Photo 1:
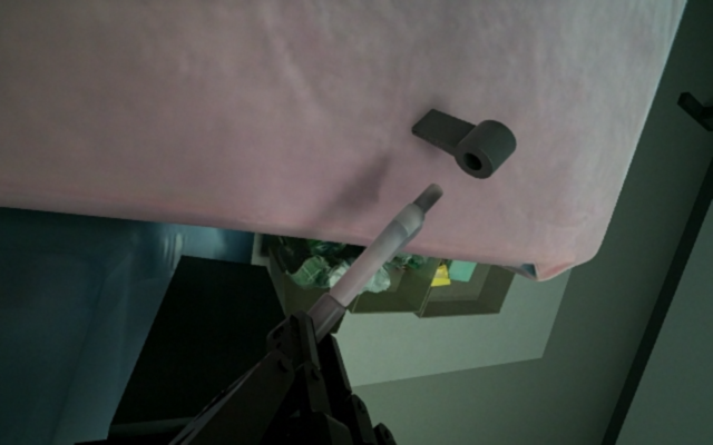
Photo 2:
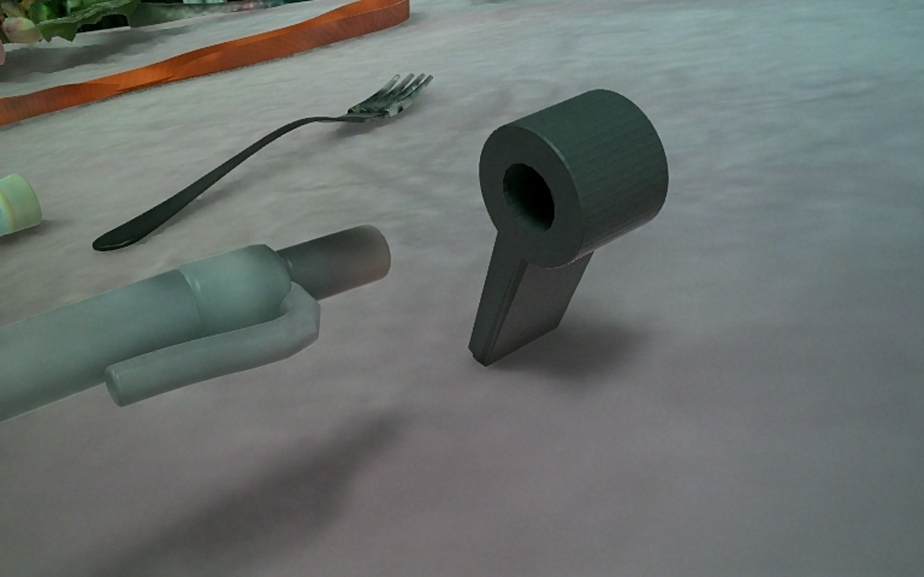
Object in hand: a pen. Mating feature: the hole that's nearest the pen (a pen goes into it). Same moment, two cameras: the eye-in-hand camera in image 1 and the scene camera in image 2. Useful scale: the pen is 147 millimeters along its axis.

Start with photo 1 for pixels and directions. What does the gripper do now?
Tilt the pen's back end 3° left and 4° away from the camera, pivoting on its leading end. Shift the pen 3.9 mm right and 3.5 mm away from the camera. Then guide it straight in.
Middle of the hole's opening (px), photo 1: [472, 161]
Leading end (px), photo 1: [437, 188]
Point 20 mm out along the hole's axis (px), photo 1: [452, 181]
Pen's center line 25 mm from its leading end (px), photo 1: [412, 215]
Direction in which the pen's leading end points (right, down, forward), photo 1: [0.67, -0.70, 0.24]
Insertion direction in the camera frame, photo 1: [0.71, -0.68, 0.17]
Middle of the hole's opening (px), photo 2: [528, 198]
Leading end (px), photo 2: [378, 249]
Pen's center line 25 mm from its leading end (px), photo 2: [258, 291]
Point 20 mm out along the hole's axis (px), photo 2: [449, 234]
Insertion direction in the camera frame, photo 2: [0.77, -0.38, 0.52]
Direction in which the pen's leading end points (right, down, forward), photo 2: [0.77, -0.31, 0.56]
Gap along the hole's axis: 32.6 mm
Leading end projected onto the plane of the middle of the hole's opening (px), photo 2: [510, 191]
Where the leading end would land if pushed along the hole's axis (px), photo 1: [469, 155]
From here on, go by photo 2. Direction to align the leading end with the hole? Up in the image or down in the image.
Down
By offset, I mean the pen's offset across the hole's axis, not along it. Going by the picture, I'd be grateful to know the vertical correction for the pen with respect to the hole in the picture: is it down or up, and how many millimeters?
Down, 2.8 mm
